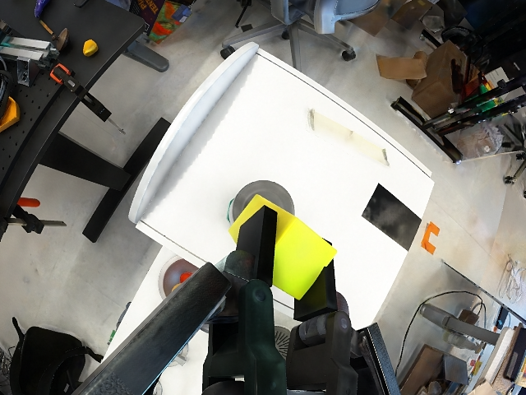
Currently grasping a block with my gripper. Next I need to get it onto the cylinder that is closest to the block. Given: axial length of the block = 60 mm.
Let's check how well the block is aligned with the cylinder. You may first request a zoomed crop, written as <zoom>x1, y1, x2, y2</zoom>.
<zoom>180, 120, 340, 280</zoom>
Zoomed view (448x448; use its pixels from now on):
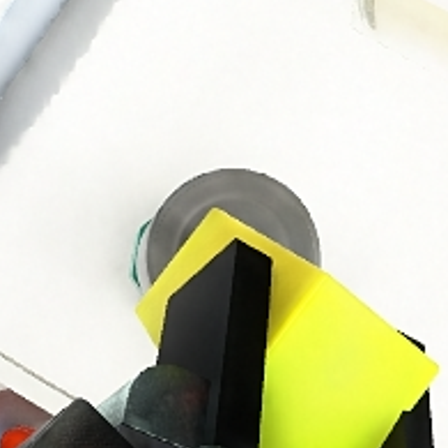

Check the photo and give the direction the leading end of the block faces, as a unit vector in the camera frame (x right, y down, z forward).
[-0.30, -0.18, 0.94]

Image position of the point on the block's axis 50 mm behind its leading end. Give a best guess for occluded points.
(306, 375)

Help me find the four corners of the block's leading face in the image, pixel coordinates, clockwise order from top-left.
(213, 205), (304, 278), (227, 377), (131, 310)

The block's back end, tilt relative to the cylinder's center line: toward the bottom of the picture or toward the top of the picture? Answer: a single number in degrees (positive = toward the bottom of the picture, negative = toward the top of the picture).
+15

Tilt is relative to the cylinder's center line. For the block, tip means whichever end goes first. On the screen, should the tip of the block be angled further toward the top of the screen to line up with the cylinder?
No

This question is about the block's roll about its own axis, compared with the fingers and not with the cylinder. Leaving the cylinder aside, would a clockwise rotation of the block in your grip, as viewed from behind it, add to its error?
Yes

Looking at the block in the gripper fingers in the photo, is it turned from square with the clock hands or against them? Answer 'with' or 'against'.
with

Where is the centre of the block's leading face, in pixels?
(220, 294)

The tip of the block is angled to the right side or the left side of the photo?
It is angled to the left side.

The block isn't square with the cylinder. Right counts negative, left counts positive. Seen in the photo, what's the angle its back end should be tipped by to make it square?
8°

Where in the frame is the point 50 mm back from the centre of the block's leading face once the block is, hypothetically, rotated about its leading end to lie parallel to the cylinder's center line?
(266, 299)

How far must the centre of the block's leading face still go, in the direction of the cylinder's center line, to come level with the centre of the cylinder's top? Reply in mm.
Hard to tell when looking along the axis: about 1 to 20 mm. A look from the side would settle it.

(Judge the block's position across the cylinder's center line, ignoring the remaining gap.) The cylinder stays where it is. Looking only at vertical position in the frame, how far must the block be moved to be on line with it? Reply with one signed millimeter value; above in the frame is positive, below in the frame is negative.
+8.1 mm

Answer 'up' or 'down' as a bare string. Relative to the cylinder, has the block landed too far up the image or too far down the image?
down
